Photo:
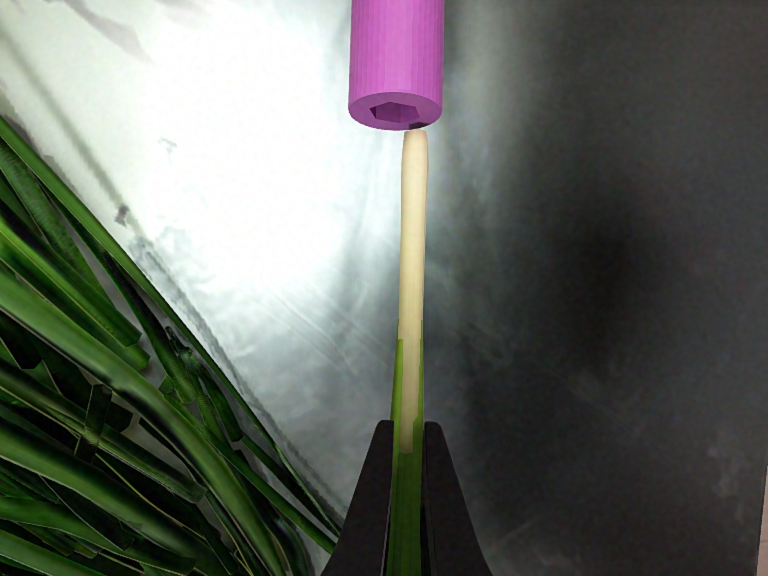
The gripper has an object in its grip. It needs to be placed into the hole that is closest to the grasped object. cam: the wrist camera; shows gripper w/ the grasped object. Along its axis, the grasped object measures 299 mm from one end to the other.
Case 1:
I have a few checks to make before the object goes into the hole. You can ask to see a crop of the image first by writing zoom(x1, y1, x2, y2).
zoom(360, 60, 540, 240)
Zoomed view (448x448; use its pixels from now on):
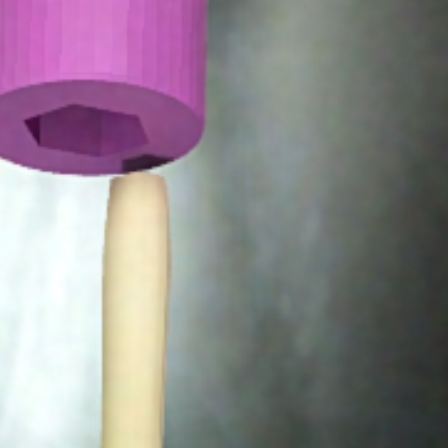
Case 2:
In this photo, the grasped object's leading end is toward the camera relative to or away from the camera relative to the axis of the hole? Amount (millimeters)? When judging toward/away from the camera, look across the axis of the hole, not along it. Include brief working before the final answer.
Leading end at (139, 171), hole at (87, 131)
Gap along the axis ≈ 1.8 mm
Pushed straight in, it lands at (140, 153)
Its miss has a component of 20.5 px away from the camera
Scale that way ≈ 4.26 px/mm
Offset = 20.5 / 4.26 = 4.8 mm
Final answer: 4.8 mm away
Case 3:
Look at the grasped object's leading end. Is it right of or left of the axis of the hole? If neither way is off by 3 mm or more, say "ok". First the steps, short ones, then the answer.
Leading end at (139, 171), hole at (87, 131)
Gap along the axis ≈ 1.8 mm
Pushed straight in, it lands at (140, 153)
Its miss has a component of 53.3 px right
Scale that way ≈ 10.46 px/mm
Offset = 53.3 / 10.46 = 5.1 mm
Final answer: right
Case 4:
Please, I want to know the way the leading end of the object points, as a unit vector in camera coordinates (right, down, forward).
[0.03, -1.00, 0.09]
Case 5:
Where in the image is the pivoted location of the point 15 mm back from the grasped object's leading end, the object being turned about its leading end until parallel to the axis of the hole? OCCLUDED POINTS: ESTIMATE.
(136, 322)
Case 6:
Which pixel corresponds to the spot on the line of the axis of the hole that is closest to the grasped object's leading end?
(86, 150)
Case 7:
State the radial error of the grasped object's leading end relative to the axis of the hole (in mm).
7.0
